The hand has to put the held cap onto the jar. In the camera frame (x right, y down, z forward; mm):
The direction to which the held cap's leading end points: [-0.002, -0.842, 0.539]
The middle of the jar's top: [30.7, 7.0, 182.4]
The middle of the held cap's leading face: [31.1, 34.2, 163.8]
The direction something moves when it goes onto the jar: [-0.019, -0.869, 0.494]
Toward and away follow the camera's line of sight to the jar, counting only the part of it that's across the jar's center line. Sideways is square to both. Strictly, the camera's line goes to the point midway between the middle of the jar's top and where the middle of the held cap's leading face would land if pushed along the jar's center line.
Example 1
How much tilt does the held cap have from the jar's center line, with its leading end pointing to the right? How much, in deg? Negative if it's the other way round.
0

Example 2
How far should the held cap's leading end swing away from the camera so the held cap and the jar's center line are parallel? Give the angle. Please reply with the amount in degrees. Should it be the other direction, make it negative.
-3

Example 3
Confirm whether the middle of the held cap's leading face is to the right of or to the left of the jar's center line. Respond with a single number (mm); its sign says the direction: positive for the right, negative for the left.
0

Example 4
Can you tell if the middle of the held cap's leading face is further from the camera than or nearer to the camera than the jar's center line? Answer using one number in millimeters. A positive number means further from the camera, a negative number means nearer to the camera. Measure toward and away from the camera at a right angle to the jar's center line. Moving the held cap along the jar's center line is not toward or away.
-3
